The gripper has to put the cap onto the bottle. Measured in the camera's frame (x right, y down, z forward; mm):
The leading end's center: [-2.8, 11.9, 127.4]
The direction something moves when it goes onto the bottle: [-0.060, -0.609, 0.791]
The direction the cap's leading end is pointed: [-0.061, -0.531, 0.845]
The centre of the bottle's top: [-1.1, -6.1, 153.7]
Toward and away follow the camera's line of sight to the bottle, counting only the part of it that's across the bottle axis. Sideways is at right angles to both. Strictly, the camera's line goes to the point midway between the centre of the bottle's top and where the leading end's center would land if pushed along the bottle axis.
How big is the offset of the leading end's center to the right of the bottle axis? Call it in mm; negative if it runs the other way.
-3.5
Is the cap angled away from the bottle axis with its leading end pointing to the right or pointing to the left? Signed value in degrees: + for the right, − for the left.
0
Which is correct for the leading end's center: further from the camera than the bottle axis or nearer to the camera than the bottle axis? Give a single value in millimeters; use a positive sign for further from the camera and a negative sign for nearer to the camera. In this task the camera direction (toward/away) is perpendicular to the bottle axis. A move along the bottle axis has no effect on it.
-1.9
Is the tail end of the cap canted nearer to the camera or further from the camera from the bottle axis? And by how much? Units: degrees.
Nearer, 5°
